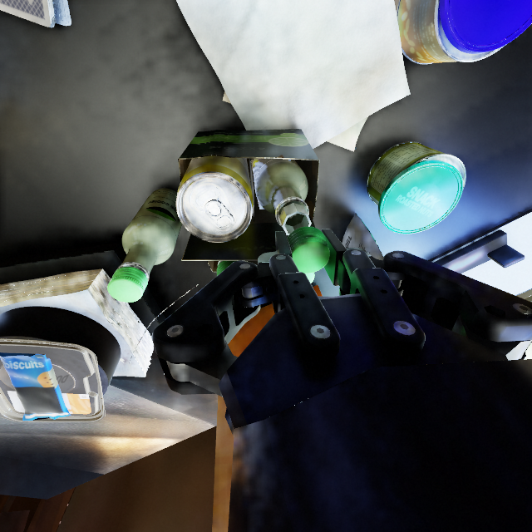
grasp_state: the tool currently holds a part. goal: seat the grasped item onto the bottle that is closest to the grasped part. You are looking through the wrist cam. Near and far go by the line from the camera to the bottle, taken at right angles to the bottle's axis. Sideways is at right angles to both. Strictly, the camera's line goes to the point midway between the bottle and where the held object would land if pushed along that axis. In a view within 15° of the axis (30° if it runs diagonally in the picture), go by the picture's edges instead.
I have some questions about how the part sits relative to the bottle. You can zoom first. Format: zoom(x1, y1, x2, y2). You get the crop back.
zoom(240, 190, 340, 290)
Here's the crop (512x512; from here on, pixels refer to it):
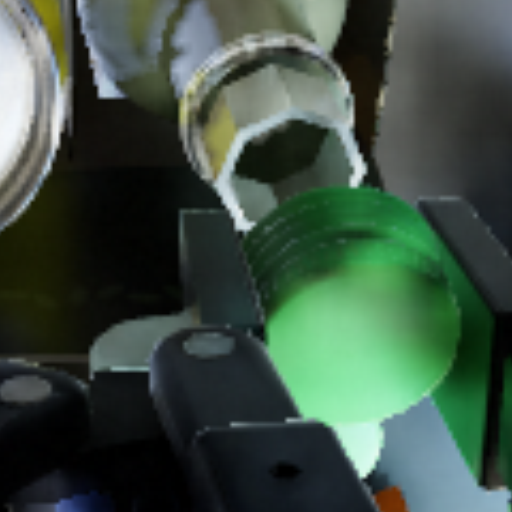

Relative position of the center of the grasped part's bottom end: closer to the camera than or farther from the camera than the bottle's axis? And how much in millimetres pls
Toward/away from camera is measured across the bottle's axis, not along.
2 mm farther

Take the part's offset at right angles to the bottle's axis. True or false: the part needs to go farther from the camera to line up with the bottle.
False

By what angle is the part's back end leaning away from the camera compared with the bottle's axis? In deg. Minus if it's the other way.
2.5

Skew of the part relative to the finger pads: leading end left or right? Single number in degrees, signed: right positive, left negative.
0.1
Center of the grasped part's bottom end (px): (330, 265)
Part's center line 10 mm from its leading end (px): (344, 314)
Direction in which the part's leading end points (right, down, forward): [-0.05, -0.66, 0.75]
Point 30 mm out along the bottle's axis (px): (341, 299)
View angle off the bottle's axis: 30.9 degrees
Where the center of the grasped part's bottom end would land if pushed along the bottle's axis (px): (299, 191)
